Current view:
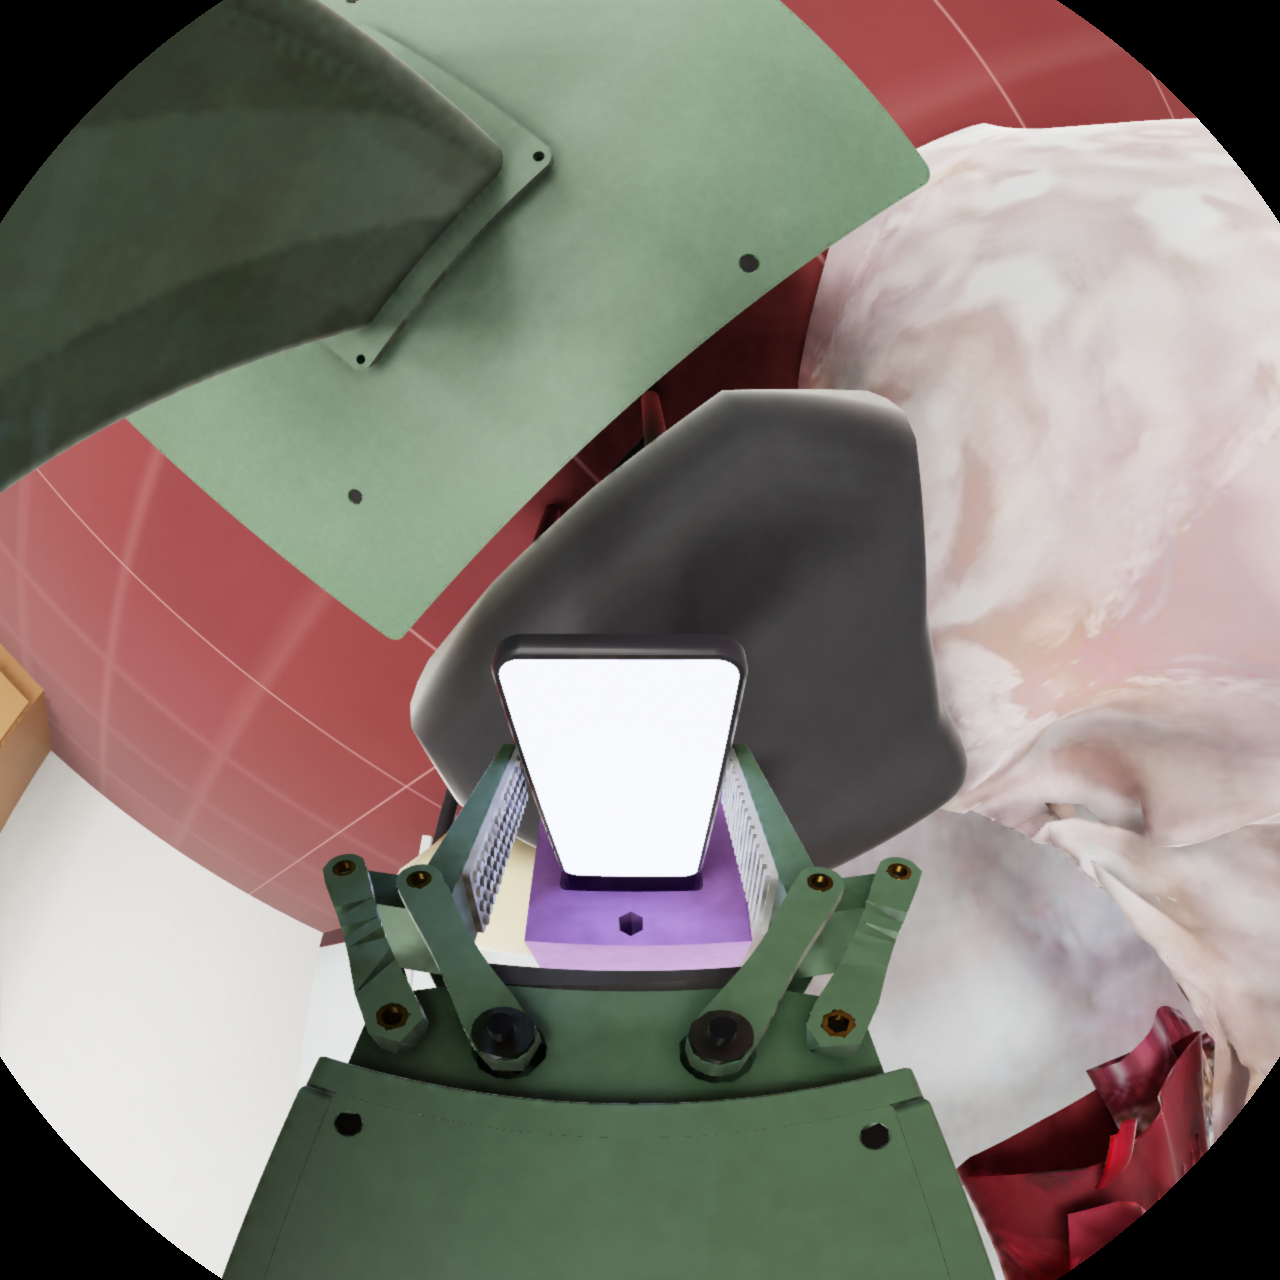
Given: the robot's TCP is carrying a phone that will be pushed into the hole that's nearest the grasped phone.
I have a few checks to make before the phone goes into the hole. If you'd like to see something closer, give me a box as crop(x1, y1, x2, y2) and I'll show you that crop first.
crop(420, 500, 910, 990)
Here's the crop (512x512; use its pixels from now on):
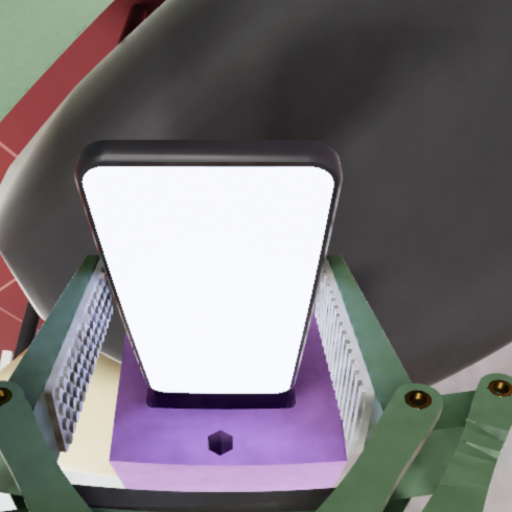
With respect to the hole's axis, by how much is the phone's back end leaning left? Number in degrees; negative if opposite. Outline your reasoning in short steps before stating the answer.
Leading end at (220,387)
50 mm back along its center line: (217,345)
If it were straight, that would be at (217,334)
The difference has a component of 0.7 px left
At about 2.44 px/mm, that's 0.7 / 2.44 = 0.3 mm
Its back end leans asin(0.3 / 50) = 0° that way
So: 0
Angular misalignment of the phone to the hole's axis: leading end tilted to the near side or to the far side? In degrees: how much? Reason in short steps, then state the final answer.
Leading end at (220,387)
50 mm back along its center line: (217,345)
If it were straight, that would be at (217,334)
The difference has a component of 10.6 px to the near side
At about 2.03 px/mm, that's 10.6 / 2.03 = 5.2 mm
Its back end leans asin(5.2 / 50) = 6° that way, so its leading end points to the far side
So: Far side, 6°
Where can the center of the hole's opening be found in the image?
(220,397)
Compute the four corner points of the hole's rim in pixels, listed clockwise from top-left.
(147,383), (294,384), (296,407), (145,407)
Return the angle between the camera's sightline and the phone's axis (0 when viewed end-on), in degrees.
21°
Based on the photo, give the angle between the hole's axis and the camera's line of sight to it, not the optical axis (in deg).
26°
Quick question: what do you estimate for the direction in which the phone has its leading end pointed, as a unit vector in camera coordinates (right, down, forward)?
[0.01, 0.72, 0.70]
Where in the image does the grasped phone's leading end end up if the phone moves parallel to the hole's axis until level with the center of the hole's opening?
(221,397)
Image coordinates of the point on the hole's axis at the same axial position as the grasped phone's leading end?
(220,387)
